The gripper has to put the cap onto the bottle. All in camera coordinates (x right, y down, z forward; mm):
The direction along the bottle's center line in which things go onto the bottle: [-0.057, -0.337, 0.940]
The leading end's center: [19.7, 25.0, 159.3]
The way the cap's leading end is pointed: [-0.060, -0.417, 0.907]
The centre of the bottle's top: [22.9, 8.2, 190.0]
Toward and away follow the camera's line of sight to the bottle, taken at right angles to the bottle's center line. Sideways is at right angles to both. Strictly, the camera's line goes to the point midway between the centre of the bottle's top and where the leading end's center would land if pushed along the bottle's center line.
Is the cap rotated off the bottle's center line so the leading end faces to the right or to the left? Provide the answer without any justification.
Right
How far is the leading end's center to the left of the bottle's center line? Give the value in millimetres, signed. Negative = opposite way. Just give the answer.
6.8
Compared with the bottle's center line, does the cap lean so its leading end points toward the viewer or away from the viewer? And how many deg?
Toward, 4.7 degrees
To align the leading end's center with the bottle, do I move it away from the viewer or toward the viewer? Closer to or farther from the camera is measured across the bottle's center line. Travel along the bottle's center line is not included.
Toward
